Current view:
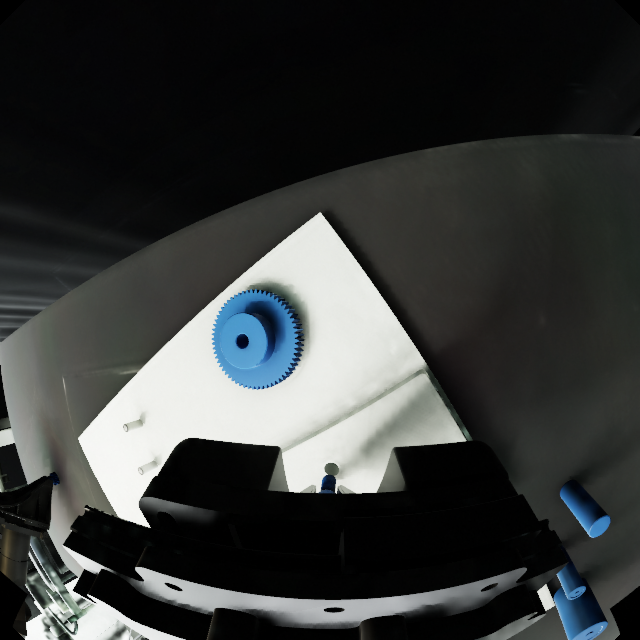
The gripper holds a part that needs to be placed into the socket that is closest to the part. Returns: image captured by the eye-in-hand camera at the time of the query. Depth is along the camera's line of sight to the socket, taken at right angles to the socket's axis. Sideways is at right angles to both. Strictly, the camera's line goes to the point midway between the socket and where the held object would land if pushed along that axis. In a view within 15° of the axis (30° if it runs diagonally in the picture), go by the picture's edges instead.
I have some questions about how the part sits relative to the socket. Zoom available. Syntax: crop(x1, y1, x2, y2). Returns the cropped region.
crop(270, 430, 370, 530)
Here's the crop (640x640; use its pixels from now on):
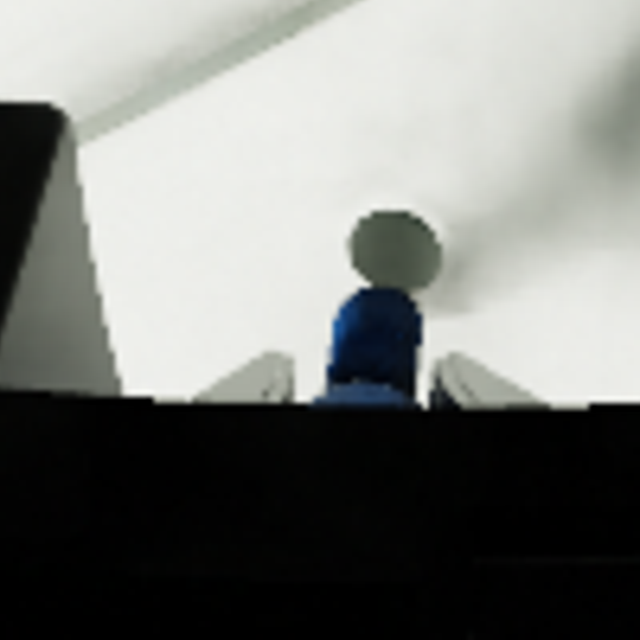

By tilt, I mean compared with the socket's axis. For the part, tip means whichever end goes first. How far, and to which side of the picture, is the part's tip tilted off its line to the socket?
12° to the left

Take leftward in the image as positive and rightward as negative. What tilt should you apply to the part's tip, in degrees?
-12°

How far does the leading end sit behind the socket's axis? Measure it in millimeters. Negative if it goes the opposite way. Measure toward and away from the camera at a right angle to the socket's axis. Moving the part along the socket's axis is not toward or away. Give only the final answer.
5.3

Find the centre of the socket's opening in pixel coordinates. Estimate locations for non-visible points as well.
[394, 252]

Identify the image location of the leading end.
[378, 319]

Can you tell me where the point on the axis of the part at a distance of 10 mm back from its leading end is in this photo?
[372, 376]

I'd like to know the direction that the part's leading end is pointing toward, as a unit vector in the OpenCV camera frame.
[0.08, -0.01, 1.00]

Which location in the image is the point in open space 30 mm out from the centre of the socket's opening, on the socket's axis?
[295, 416]

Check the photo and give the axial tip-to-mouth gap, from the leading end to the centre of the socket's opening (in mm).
3.5 mm

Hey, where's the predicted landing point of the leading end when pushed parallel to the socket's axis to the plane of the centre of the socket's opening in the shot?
[388, 302]
